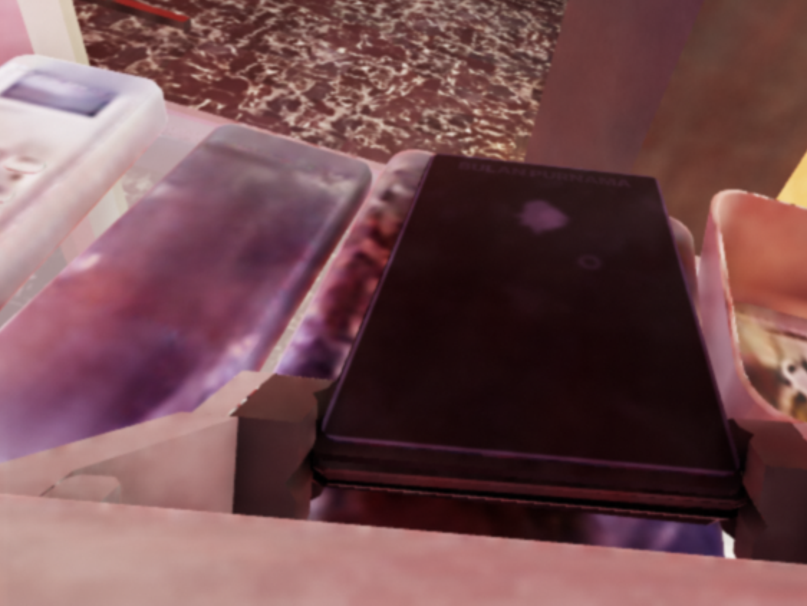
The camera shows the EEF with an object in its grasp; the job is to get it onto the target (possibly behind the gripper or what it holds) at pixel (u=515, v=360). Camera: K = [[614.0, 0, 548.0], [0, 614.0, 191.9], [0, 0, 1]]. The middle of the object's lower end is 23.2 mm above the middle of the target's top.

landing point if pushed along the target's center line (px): (513, 362)
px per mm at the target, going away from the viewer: 3.5

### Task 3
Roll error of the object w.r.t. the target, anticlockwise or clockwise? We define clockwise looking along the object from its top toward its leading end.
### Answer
anticlockwise

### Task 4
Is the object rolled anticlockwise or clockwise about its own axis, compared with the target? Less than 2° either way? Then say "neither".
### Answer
anticlockwise
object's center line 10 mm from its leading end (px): (539, 266)

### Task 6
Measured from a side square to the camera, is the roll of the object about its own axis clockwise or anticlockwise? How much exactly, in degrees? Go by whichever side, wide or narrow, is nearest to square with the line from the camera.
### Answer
anticlockwise, 3°
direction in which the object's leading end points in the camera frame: [-0.11, 0.86, 0.49]
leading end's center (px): (534, 302)

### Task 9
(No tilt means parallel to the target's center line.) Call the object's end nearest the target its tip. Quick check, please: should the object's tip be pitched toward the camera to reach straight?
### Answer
No

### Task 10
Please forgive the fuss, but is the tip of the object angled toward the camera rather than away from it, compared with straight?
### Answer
Yes
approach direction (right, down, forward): [-0.24, 0.74, 0.63]
